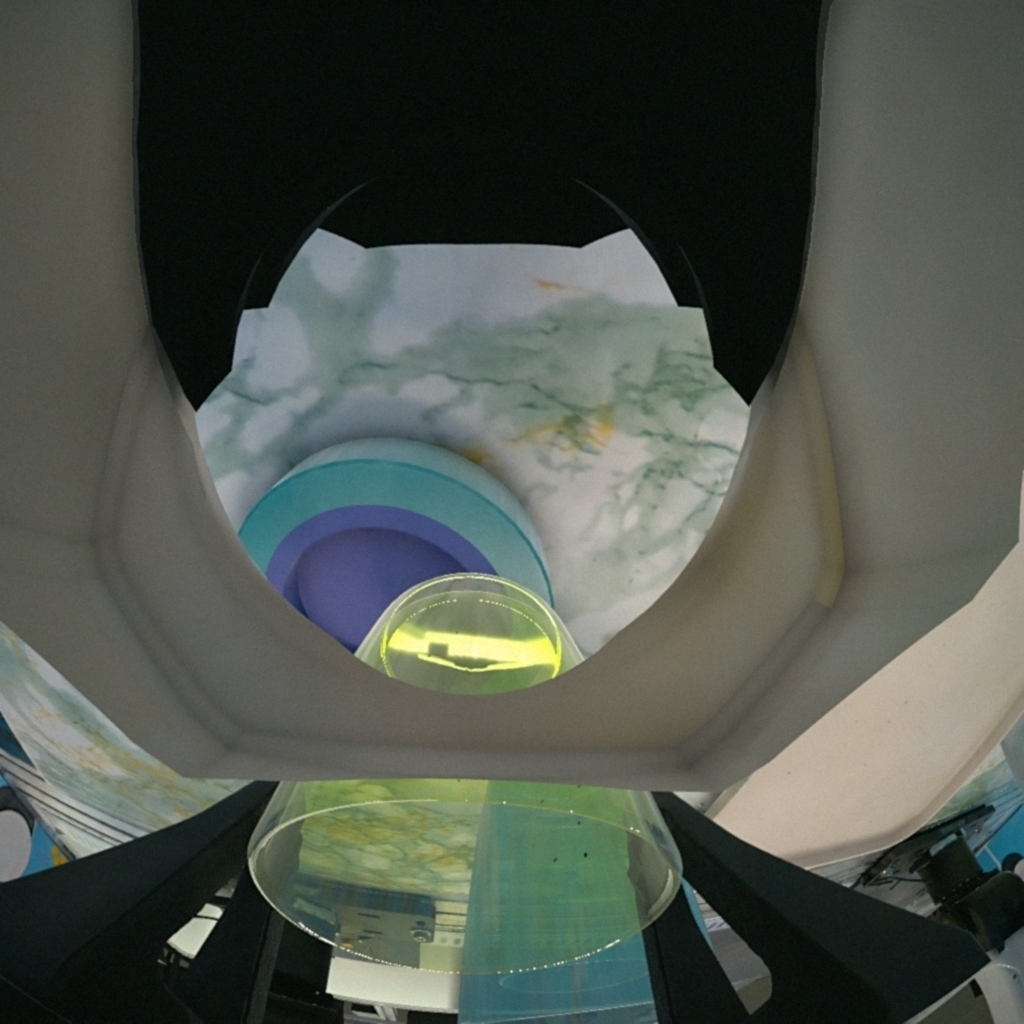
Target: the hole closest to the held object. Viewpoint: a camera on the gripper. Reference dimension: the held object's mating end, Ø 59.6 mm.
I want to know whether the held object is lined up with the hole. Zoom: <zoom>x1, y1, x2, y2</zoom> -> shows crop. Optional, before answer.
<zoom>190, 394, 820, 1024</zoom>
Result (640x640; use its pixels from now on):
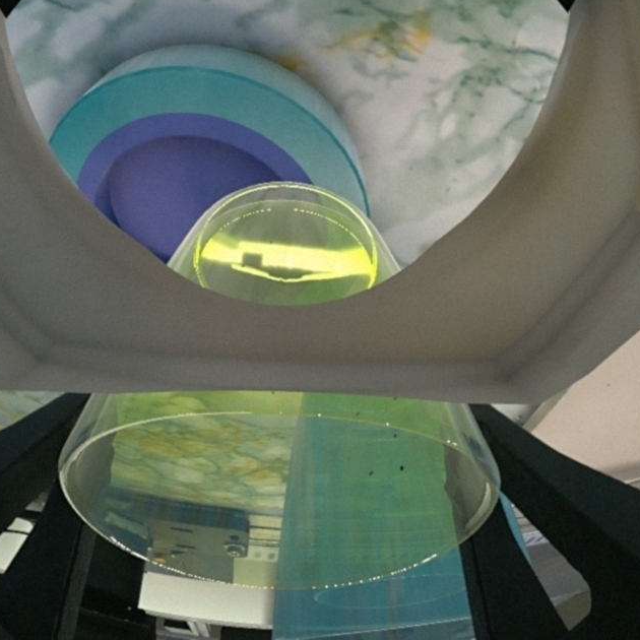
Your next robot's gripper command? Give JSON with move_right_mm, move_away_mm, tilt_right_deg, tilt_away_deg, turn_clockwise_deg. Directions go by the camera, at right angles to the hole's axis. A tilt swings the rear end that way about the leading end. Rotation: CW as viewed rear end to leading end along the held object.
{"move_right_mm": -26.6, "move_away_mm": -1.9, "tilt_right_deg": 0, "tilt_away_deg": 4, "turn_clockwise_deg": 0}
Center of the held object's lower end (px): (285, 265)
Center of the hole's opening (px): (196, 233)
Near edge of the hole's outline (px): (208, 137)
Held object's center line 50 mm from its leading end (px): (279, 405)
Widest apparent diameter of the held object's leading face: 192 px
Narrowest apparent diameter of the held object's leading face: 154 px
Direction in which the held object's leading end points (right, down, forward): [-0.04, -0.34, 0.94]
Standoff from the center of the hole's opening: 4.4 mm
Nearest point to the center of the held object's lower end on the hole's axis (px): (193, 242)
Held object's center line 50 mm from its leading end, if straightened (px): (278, 415)
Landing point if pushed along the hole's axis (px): (286, 255)
